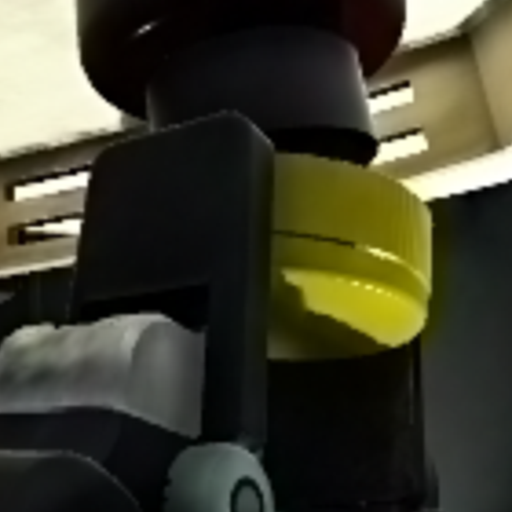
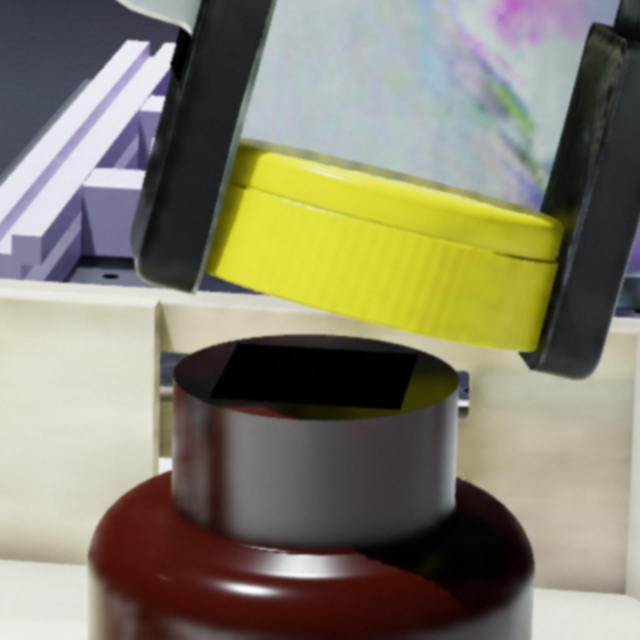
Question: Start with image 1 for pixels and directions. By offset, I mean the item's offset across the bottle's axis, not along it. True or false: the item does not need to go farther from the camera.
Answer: False
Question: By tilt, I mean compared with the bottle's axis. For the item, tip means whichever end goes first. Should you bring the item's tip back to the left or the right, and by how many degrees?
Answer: The left, 14°
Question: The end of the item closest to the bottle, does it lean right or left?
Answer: It leans right.
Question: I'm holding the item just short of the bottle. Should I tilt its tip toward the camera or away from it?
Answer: Toward the camera.
